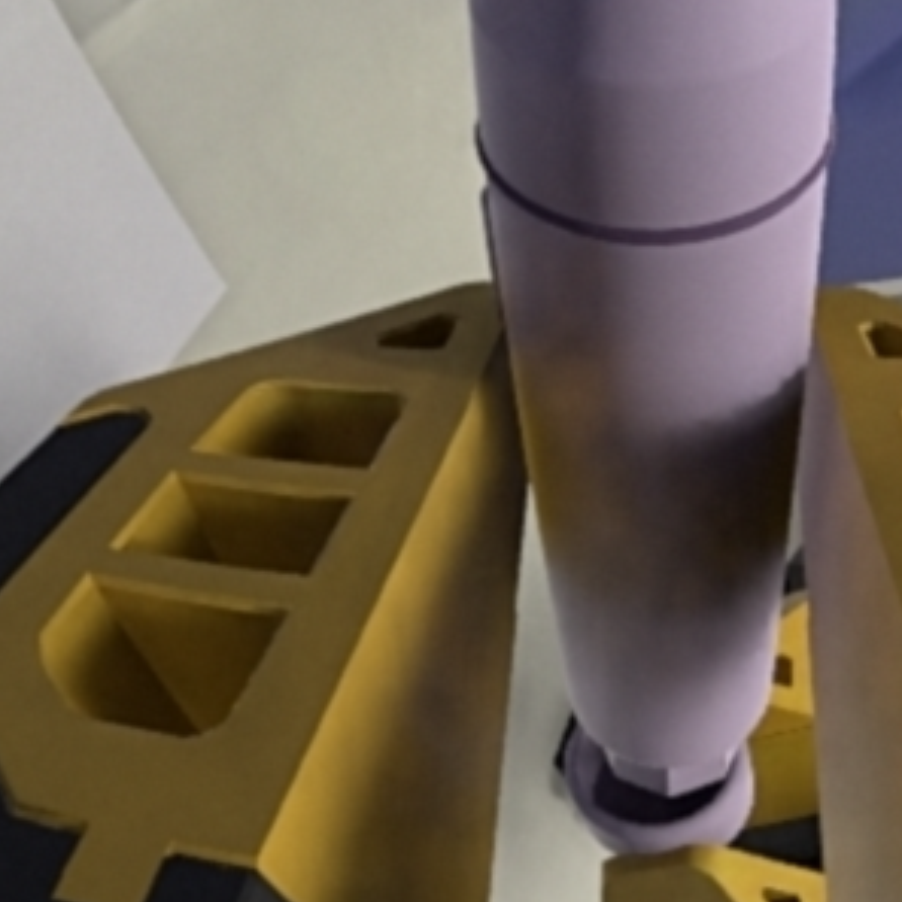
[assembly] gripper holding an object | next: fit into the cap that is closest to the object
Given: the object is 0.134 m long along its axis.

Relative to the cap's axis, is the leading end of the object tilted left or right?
left
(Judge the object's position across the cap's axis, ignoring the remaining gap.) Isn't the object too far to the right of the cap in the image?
Yes
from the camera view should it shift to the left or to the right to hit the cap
to the left
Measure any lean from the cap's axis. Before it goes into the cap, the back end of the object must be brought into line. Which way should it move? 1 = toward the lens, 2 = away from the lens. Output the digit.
2
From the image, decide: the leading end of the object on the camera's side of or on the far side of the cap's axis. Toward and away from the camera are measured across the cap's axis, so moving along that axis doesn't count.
far side
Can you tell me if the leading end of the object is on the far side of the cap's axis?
yes
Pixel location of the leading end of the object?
[670, 732]
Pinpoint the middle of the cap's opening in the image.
[653, 756]
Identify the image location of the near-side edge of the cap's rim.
[674, 823]
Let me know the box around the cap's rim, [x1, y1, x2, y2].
[575, 690, 733, 825]
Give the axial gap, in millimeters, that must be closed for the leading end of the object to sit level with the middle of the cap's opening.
2 mm
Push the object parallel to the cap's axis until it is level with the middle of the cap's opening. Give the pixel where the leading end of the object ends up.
[672, 738]
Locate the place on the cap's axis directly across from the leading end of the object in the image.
[651, 750]
